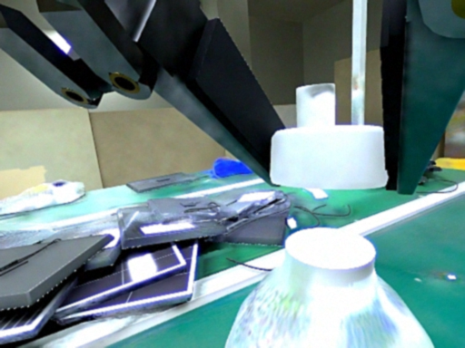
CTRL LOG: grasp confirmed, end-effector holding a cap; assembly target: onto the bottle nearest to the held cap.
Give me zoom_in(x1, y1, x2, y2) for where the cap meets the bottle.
zoom_in(225, 90, 465, 330)
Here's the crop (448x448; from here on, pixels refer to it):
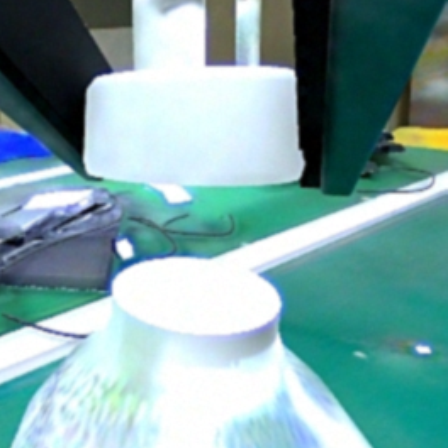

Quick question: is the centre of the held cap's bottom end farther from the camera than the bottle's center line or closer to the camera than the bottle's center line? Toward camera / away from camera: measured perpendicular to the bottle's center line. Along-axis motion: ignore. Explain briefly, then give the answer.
Bottom at [186, 172], bottle at [191, 290]
Gap along the axis ≈ 24.1 mm
Pushed straight on, it lands at [187, 295]
Its miss has a component of 6.1 px closer to the camera
Scale that way ≈ 2.53 px/mm
Offset = 6.1 / 2.53 = 2.4 mm
Answer: closer

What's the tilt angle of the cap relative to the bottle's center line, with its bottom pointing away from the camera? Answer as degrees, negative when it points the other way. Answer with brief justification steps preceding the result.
Bottom at [186, 172]
10 mm back along its center line: [186, 116]
If it were straight, that would be at [185, 116]
The difference has a component of 1.2 px farther from the camera
At about 0.82 px/mm, that's 1.2 / 0.82 = 1.5 mm
Its rear end leans asin(1.5 / 10) = 9° that way, so its bottom points closer to the camera
Answer: -9
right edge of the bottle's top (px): [280, 297]
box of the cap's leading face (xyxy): [84, 163, 302, 186]
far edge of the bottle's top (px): [190, 257]
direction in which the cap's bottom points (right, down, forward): [0.01, 1.00, 0.08]
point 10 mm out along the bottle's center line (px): [190, 241]
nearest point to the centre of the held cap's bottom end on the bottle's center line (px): [190, 169]
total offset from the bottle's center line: 2.5 mm
